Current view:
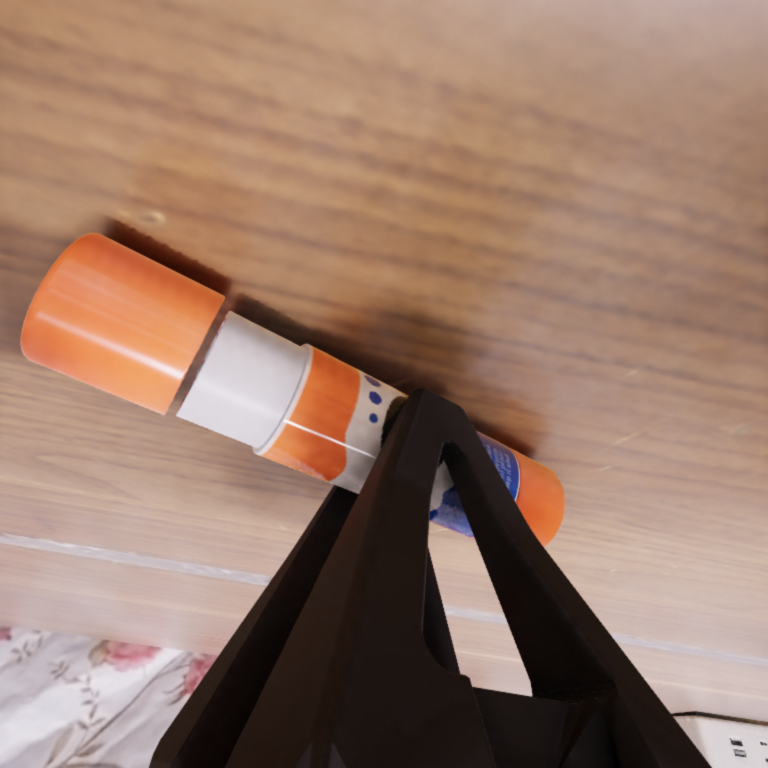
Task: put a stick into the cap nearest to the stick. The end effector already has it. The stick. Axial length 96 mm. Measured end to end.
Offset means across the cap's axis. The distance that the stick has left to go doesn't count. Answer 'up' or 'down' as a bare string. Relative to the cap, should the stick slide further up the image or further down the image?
up
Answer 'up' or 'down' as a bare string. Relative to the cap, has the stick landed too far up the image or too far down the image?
down
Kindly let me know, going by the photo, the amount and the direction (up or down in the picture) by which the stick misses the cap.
Down, 0.7 mm
